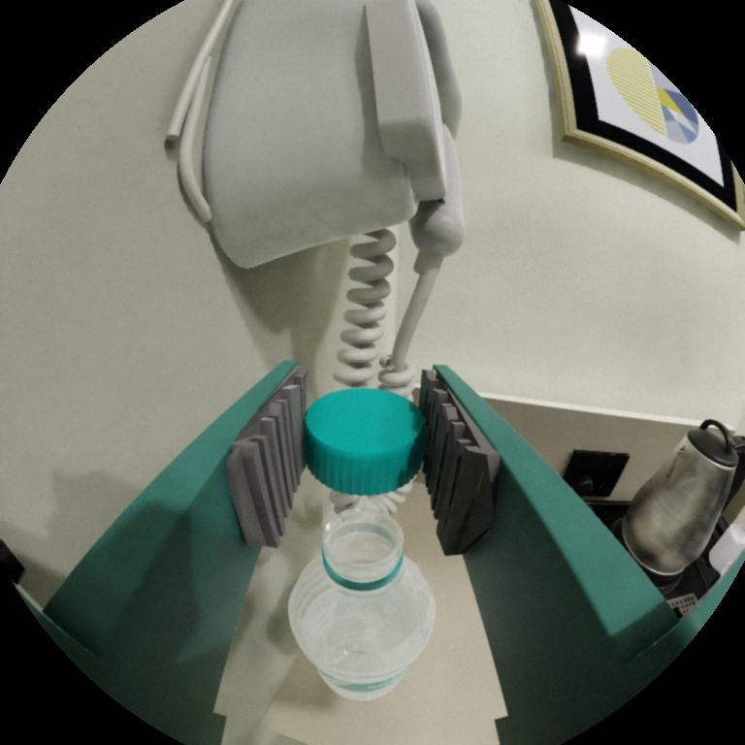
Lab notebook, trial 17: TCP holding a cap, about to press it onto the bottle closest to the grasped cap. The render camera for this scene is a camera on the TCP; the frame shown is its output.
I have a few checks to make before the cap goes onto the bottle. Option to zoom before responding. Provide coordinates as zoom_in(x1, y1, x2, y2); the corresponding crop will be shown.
zoom_in(270, 370, 500, 600)
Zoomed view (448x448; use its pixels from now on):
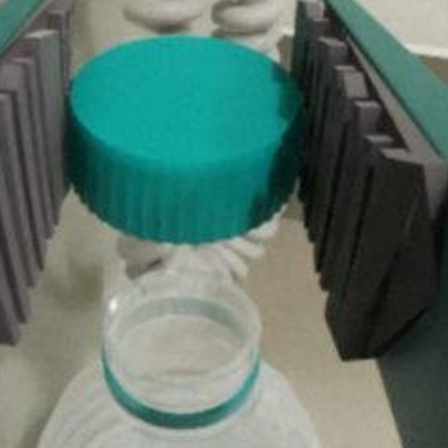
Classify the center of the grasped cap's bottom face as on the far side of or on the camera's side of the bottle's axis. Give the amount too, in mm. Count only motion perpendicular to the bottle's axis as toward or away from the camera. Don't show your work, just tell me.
0.6 mm to the far side
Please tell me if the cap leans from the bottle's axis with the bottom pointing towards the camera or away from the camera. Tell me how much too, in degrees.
4° away
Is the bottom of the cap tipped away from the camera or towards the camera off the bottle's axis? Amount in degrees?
4° away
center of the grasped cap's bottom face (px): (183, 160)
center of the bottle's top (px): (181, 320)
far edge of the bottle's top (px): (182, 264)
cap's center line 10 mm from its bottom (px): (185, 101)
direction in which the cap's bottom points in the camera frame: [-0.04, 0.91, 0.41]
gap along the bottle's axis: 35.9 mm
